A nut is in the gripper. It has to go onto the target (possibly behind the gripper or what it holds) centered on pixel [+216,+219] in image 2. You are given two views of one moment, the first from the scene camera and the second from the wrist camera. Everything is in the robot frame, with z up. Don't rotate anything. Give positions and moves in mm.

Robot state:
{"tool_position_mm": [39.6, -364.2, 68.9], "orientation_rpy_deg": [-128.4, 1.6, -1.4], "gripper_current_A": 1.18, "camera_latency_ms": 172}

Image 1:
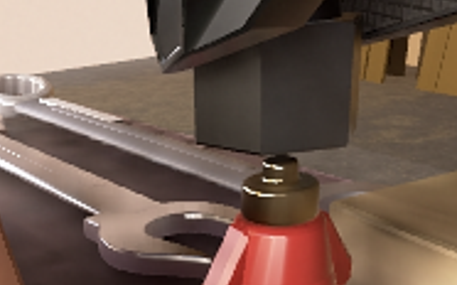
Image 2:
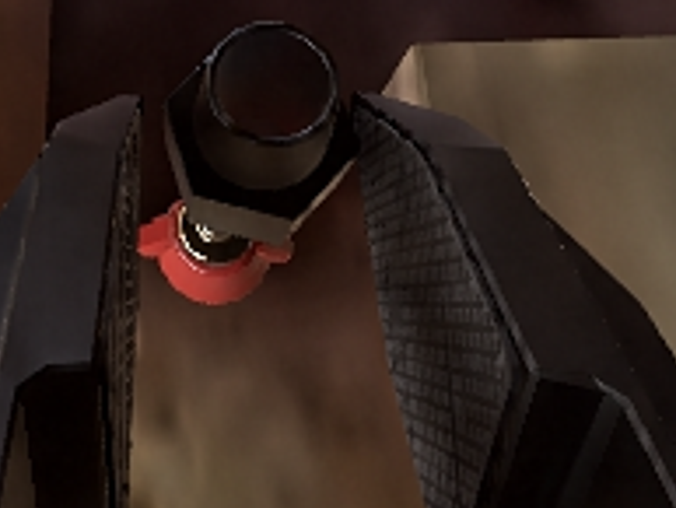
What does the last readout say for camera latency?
172 ms
